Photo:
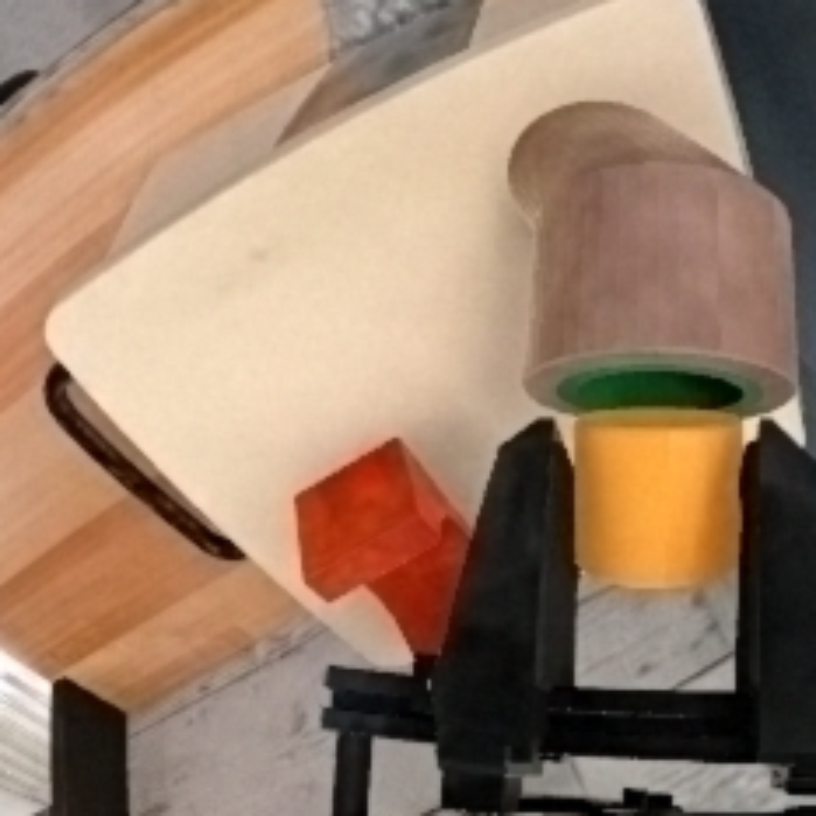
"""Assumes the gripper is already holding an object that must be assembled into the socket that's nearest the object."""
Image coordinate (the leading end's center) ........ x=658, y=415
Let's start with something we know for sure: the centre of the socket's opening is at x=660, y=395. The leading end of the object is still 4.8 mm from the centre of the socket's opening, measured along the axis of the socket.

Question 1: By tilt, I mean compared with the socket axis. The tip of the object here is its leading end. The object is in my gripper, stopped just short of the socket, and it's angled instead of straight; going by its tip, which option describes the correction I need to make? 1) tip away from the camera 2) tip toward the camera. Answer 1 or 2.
1
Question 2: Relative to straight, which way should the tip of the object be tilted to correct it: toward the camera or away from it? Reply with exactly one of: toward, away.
away
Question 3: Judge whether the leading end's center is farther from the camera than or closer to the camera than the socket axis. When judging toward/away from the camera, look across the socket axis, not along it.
Closer
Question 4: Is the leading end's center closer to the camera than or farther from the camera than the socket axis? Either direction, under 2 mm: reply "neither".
Closer
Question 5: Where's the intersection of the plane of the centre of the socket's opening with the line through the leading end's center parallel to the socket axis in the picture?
x=658, y=387
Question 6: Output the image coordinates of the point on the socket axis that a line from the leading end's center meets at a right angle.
x=659, y=422
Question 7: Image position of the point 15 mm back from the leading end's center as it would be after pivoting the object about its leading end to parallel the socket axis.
x=656, y=508
